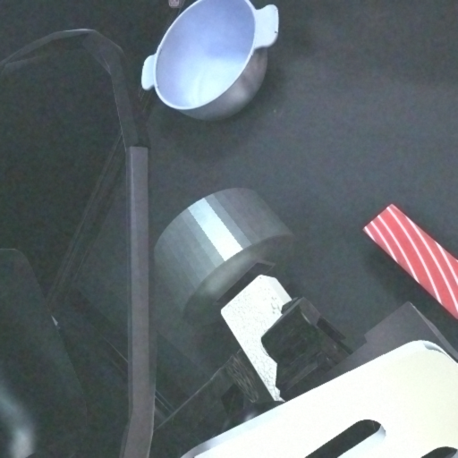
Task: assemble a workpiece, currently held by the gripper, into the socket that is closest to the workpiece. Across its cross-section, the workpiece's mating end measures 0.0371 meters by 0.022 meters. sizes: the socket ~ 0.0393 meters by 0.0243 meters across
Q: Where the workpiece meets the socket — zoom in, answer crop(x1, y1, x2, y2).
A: crop(190, 230, 300, 340)
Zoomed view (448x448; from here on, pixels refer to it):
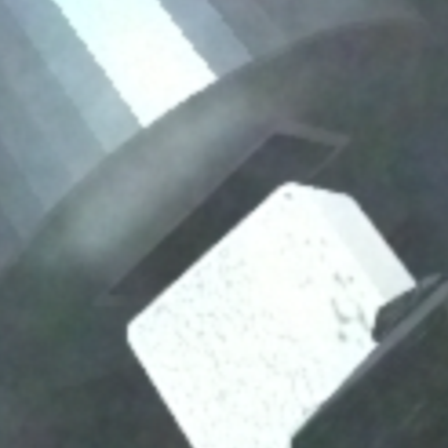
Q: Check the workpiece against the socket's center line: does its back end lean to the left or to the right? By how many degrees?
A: 1 deg left
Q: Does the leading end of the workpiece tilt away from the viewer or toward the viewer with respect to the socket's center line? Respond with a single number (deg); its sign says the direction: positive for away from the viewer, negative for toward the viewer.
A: 0
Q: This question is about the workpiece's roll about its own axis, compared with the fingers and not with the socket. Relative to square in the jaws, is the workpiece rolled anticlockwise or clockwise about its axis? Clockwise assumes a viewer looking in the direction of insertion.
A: clockwise
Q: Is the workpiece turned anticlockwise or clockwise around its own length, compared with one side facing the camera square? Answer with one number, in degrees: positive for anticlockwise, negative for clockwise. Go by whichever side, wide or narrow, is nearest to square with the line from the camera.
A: 20
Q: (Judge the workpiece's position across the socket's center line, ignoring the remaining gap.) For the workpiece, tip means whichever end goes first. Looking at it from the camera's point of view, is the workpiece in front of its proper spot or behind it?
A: front
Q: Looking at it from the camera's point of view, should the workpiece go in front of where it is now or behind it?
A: behind
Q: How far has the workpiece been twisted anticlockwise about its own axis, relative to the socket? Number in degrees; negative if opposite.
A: -1
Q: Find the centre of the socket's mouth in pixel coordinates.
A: (224, 219)
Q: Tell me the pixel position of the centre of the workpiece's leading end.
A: (234, 257)
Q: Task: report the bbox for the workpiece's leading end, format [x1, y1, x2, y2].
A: [118, 175, 345, 329]
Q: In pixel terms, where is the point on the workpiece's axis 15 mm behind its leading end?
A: (288, 336)
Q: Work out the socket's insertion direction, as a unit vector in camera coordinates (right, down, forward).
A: [-0.53, -0.70, 0.49]
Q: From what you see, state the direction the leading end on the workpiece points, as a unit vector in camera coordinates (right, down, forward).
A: [-0.52, -0.70, 0.49]
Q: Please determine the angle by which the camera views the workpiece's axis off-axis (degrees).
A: 72
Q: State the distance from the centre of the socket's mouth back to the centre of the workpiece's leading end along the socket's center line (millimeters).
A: 8.2
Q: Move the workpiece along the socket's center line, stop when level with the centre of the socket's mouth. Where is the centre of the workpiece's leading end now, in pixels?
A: (206, 217)
